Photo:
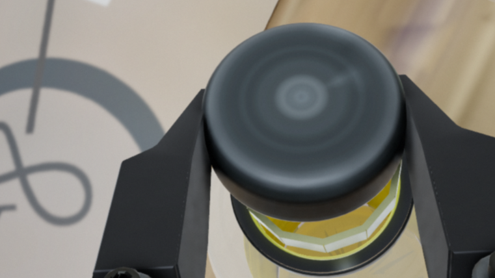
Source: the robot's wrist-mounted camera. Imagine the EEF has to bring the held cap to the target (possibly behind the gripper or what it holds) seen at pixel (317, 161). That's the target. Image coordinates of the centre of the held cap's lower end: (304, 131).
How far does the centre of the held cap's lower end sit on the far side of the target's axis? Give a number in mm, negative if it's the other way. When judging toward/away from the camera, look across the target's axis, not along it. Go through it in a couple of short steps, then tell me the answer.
Leading end at (304, 131), target at (317, 161)
Gap along the axis ≈ 5.3 mm
Pushed straight on, it lands at (307, 138)
Its miss has a component of 24.9 px away from the camera
Scale that way ≈ 4.53 px/mm
Offset = 24.9 / 4.53 = 5.5 mm
=> 5.5
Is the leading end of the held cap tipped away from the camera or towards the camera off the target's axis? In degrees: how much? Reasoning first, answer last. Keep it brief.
Leading end at (304, 131)
10 mm back along its center line: (302, 106)
If it were straight, that would be at (299, 115)
The difference has a component of 8.9 px away from the camera
At about 4.82 px/mm, that's 8.9 / 4.82 = 1.8 mm
Its top leans asin(1.8 / 10) = 10° that way, so its leading end points towards the camera
=> Towards, 10 deg
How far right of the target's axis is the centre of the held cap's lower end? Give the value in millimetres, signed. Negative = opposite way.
-0.7
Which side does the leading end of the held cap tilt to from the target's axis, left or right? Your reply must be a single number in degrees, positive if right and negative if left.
-6
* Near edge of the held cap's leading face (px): (334, 219)
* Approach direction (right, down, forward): [0.16, 0.33, 0.93]
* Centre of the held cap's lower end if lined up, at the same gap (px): (315, 154)
